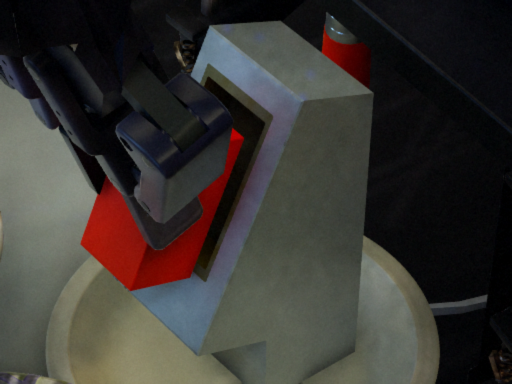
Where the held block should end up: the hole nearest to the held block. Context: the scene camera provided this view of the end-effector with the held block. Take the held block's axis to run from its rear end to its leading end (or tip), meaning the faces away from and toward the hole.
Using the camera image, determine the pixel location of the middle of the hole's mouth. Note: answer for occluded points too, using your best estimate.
[206, 173]

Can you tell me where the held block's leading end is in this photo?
[191, 186]

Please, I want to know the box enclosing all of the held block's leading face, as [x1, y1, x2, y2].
[140, 92, 245, 278]

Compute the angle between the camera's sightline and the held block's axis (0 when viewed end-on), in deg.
46

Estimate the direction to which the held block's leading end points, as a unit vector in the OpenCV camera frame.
[0.69, -0.13, 0.71]

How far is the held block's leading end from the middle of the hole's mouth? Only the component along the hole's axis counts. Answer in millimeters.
2 mm

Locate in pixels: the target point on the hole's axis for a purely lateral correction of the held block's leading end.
[202, 174]

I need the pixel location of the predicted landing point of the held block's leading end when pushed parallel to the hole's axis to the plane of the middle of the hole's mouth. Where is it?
[195, 185]

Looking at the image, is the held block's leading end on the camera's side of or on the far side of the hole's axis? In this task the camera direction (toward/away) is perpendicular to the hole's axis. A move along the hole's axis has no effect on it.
Far side

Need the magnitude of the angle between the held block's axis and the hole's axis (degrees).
2
